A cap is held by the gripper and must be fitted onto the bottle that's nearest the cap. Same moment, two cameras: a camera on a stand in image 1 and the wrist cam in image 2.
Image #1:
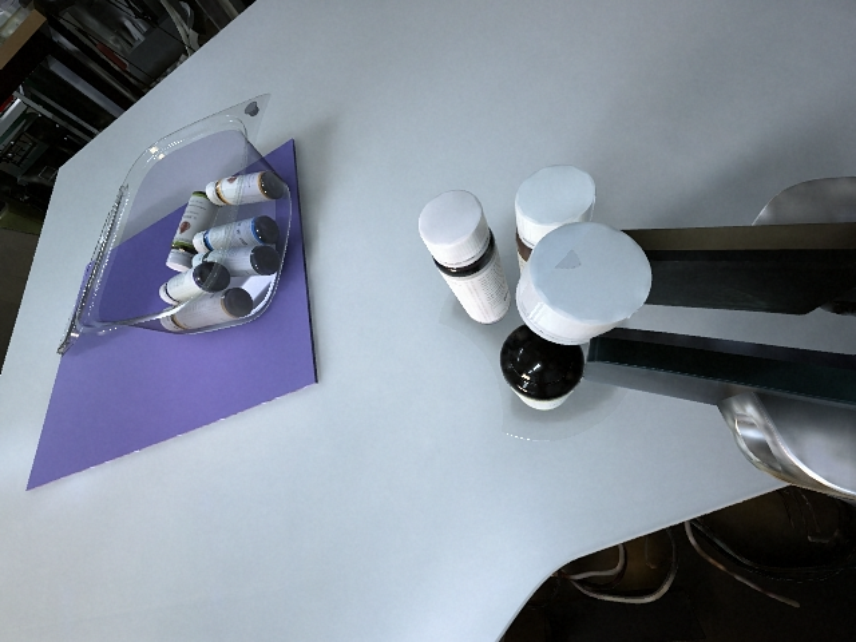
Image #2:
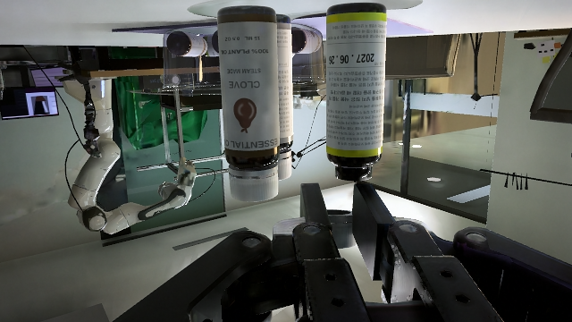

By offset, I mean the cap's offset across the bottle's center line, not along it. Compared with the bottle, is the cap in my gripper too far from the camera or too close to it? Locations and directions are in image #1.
It's too far from the camera.

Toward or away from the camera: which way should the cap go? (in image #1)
Toward the camera

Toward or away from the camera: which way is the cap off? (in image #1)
Away from the camera

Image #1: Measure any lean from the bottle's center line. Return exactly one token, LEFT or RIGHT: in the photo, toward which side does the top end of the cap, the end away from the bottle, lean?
RIGHT

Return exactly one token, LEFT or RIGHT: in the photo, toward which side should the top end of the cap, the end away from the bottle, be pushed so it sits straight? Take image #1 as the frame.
LEFT

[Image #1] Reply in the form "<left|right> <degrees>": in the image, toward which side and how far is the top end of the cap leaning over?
right 13

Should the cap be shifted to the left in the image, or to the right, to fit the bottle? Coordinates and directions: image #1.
It should be shifted to the left.

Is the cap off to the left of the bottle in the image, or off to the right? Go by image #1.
It's off to the right.

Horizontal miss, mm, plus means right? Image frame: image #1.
5 mm
